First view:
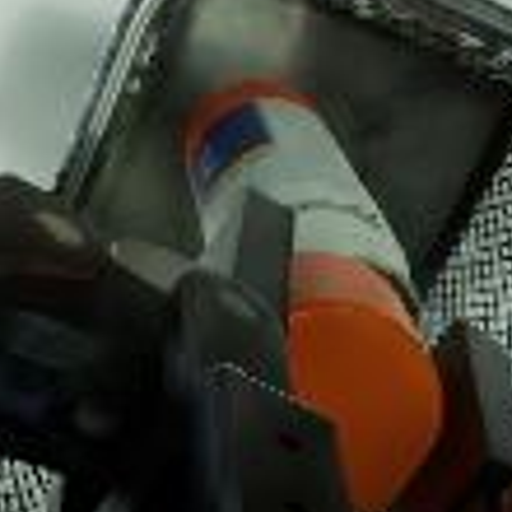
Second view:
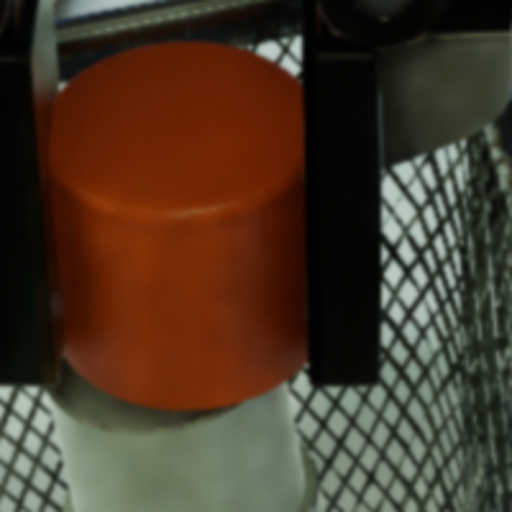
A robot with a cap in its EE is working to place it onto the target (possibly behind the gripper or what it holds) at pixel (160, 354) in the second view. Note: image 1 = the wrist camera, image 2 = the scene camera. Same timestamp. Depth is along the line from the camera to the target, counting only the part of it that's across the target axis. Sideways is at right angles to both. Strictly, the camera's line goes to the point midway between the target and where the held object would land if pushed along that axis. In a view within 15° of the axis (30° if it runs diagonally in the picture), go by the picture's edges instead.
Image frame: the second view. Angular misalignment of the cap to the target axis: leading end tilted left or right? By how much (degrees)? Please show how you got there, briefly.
Leading end at (190, 316)
20 mm back along its center line: (181, 165)
If it were straight, that would be at (159, 159)
The difference has a component of 20.9 px right
At about 10.39 px/mm, that's 20.9 / 10.39 = 2.0 mm
Its rear end leans asin(2.0 / 20) = 6° that way, so its leading end points left
=> Left, 6°
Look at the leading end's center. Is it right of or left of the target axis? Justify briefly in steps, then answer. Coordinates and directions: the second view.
Leading end at (190, 316), target at (160, 354)
Gap along the axis ≈ 2.3 mm
Pushed straight on, it lands at (194, 333)
Its miss has a component of 37.7 px right
Scale that way ≈ 9.96 px/mm
Offset = 37.7 / 9.96 = 3.8 mm
=> Right
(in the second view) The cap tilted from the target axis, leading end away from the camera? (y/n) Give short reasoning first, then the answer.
If it were straight, the cap would be seen about 51° from end-on
It's seen about 47° from end-on
Its rear end leans 51 - 47 = 4° towards the camera, so its leading end points away from the camera
=> Yes
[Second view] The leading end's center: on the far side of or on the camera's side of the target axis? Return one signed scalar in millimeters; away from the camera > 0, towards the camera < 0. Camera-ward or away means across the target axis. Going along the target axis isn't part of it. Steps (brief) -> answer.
The second view: leading end at (190, 316), target at (160, 354)
The first view: leading end at (306, 353), target at (337, 342)
Let g be the gap along the axis, d the offset away from the second view's camera, and s the offset to the right in the second view
s ≈ 3.8 mm
In the second view it looks 3.1 mm out along the axis: 0.77 g + 0.64 d = 3.1
In the first view it looks -4.2 mm across the axis (right is positive): -0.71 d - 0.7 s = -4.2
Solving: g = 2.2 mm, d = 2.2 mm
=> 2.2
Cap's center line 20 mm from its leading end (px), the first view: (320, 403)
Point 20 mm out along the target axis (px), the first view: (364, 406)
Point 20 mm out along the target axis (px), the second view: (127, 199)
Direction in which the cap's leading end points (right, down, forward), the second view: [0.12, 0.74, 0.66]
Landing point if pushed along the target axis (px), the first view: (304, 347)
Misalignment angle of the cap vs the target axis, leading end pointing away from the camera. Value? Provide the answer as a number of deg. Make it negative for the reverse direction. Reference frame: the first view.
7
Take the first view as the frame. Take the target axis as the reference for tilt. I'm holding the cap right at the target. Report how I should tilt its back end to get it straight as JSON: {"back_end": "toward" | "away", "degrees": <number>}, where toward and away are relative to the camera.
{"back_end": "away", "degrees": 7}
